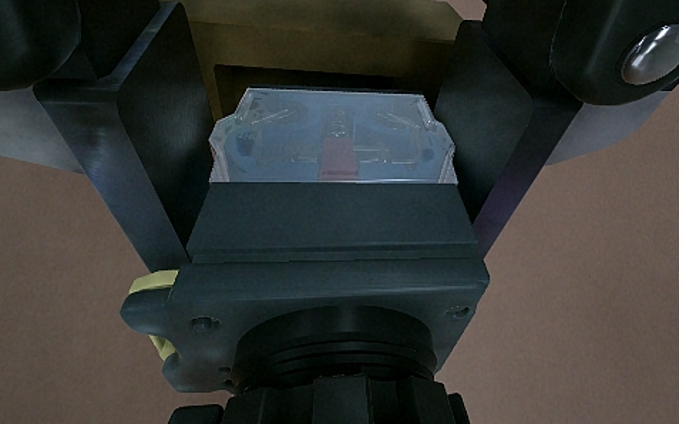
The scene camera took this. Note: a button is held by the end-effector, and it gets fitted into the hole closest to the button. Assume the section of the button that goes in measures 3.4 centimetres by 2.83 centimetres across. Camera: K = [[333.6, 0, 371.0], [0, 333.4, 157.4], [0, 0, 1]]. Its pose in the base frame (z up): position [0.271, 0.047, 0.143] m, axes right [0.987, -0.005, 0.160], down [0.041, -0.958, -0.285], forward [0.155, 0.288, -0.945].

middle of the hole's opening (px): (312, 136)
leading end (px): (336, 143)
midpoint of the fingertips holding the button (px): (333, 240)
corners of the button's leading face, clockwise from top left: (249, 80), (420, 87), (399, 189), (266, 189)
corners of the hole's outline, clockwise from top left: (212, 63), (405, 77), (383, 187), (235, 184)
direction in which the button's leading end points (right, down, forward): [-0.08, -0.64, 0.76]
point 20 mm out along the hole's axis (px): (307, 199)
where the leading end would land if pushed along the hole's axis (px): (335, 126)

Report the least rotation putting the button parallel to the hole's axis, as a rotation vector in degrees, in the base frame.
[0, 0, 0]

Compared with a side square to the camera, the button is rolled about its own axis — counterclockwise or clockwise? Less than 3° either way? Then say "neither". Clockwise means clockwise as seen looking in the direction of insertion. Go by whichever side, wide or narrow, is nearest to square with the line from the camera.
neither

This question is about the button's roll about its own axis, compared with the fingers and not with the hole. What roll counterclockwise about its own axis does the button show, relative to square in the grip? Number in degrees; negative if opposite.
1

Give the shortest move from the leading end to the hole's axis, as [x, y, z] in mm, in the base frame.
[-5.3, -1.7, -2.6]

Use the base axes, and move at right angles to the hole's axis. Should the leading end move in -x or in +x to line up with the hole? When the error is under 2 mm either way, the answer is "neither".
-x

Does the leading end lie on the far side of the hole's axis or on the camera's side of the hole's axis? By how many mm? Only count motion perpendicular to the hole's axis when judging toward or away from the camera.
camera's side, 3.0 mm

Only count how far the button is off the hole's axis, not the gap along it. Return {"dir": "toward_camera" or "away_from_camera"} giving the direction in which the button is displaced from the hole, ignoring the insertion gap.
{"dir": "toward_camera"}

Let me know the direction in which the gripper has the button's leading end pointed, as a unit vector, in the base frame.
[0.01, 0.84, -0.55]

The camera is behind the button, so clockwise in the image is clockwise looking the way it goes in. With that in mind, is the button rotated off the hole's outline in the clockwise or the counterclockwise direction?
It's rotated off in the counterclockwise direction.

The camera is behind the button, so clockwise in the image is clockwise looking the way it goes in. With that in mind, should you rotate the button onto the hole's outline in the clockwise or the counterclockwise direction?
Rotate it in the clockwise direction.

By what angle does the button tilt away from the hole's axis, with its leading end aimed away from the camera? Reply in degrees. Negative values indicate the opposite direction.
0

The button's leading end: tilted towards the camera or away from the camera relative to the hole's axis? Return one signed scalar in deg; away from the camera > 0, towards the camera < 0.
0
